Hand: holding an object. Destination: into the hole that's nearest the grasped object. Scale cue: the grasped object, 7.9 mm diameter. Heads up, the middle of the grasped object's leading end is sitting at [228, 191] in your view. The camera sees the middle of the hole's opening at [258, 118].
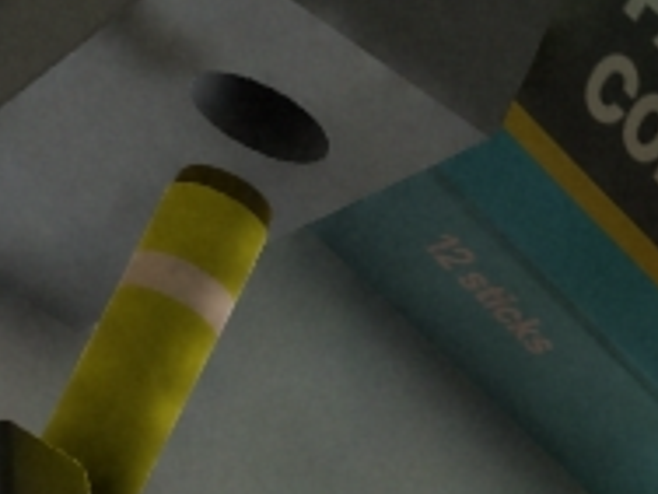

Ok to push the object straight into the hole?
No. Shift the object 2 mm further from the camera. Then guide it straight in.
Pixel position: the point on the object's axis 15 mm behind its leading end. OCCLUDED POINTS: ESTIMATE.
[138, 370]
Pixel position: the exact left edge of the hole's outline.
[189, 82]
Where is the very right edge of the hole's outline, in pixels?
[327, 154]
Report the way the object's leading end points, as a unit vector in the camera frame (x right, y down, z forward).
[0.41, -0.88, 0.25]
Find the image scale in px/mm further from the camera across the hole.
5.7
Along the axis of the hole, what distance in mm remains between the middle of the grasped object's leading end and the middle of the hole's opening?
7 mm
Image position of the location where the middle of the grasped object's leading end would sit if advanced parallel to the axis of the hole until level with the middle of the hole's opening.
[267, 111]
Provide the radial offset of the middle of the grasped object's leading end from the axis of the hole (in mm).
2
